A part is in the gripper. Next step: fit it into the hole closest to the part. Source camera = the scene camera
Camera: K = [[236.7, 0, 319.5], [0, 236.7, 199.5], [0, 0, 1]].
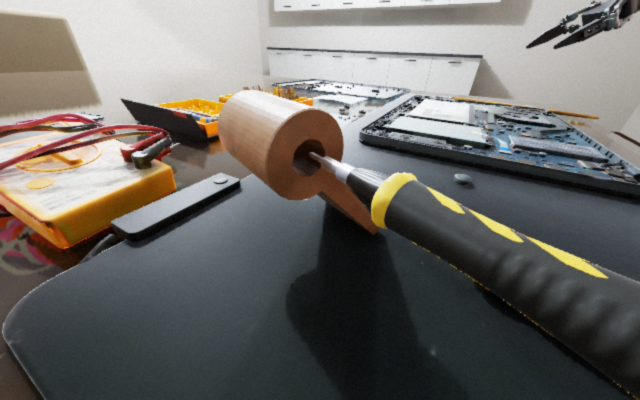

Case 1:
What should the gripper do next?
It's lined up and straight, so guide it straight in.

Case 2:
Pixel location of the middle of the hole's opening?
(309, 158)

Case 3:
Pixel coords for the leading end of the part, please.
(309, 153)

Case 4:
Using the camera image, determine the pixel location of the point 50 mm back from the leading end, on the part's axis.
(450, 231)

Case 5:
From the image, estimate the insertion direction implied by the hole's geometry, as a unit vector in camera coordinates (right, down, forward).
[-0.62, -0.44, 0.66]

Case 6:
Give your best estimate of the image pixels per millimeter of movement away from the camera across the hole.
2.2

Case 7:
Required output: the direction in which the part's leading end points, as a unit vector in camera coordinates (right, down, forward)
[-0.61, -0.45, 0.65]

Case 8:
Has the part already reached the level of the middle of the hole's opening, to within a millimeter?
Yes

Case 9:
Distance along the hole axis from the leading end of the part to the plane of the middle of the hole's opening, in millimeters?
0.2 mm

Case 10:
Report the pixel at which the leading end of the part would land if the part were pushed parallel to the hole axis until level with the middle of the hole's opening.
(308, 152)

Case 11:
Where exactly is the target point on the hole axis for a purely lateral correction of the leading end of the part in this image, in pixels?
(309, 158)

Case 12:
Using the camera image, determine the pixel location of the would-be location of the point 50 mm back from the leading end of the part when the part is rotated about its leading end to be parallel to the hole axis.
(453, 228)
